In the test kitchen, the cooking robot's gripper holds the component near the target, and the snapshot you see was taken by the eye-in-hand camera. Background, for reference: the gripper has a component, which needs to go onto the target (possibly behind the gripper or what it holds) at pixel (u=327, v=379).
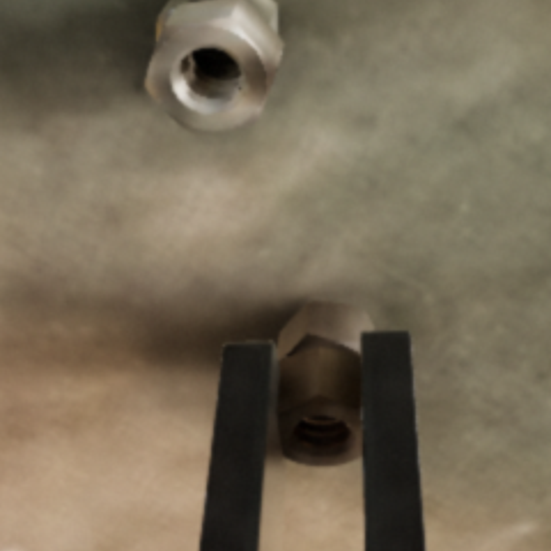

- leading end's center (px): [323, 380]
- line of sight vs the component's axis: 54°
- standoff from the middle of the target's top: 3.7 mm
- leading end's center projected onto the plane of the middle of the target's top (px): [324, 361]
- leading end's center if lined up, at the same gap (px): [325, 398]
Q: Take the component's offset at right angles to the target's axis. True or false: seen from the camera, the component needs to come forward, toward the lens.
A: False
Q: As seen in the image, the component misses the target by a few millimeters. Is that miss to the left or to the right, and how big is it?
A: To the left, 0.6 mm
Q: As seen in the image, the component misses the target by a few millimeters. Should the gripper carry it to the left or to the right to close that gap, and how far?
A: To the right, 0.6 mm
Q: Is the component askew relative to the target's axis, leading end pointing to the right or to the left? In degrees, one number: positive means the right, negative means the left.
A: -4
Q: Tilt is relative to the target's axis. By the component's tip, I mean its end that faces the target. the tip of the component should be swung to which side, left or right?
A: right
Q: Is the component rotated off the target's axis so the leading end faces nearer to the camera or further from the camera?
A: nearer
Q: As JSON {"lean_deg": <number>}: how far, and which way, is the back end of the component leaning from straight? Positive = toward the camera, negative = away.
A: {"lean_deg": -11}
